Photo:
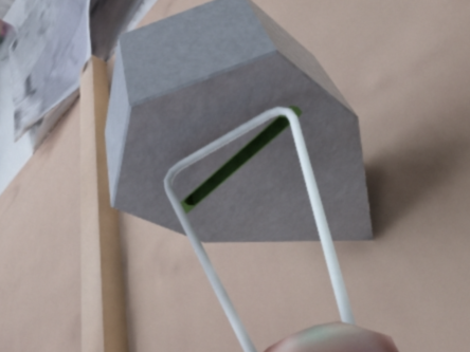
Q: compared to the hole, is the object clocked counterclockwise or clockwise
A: clockwise
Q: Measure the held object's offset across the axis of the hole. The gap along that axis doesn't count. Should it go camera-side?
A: No.
